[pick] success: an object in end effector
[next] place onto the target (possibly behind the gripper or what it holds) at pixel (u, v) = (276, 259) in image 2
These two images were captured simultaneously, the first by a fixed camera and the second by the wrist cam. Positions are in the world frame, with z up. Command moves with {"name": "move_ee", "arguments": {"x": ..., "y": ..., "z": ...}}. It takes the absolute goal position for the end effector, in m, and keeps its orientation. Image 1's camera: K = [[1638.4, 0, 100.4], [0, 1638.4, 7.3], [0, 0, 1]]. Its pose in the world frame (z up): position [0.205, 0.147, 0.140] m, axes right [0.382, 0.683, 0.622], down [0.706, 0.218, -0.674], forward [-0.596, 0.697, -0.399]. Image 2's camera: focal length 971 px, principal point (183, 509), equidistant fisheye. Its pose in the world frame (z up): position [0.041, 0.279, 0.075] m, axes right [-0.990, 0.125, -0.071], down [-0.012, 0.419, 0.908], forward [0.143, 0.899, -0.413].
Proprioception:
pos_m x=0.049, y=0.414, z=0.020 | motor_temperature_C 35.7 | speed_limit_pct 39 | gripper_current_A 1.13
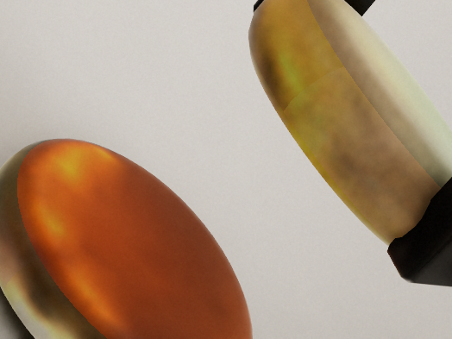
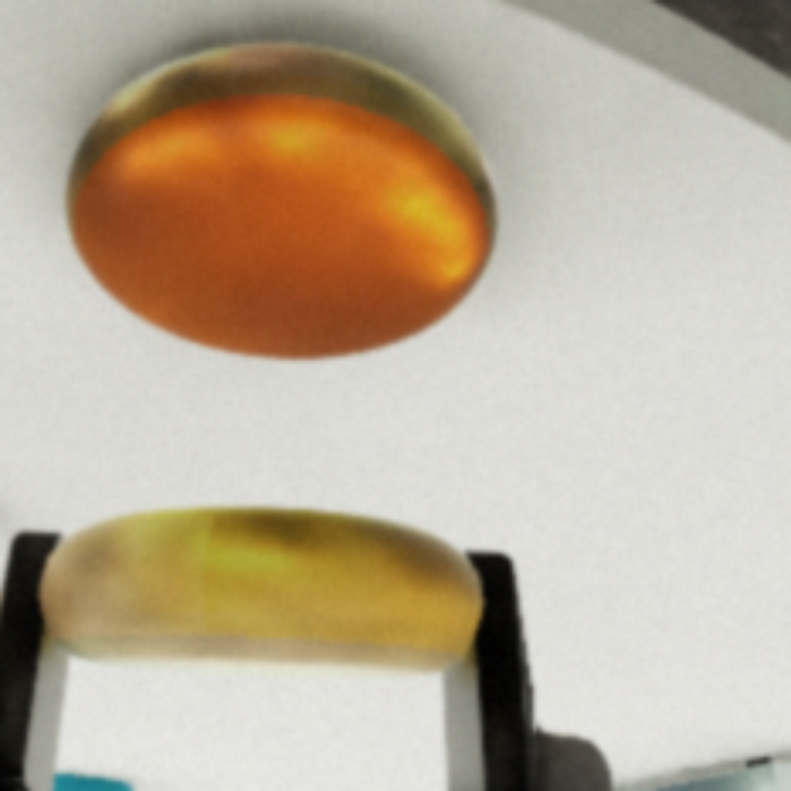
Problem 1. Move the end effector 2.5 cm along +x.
{"name": "move_ee", "arguments": {"x": 0.074, "y": 0.414, "z": 0.020}}
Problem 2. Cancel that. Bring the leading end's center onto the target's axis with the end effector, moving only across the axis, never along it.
{"name": "move_ee", "arguments": {"x": 0.048, "y": 0.397, "z": 0.020}}
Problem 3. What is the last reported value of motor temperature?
35.7 C
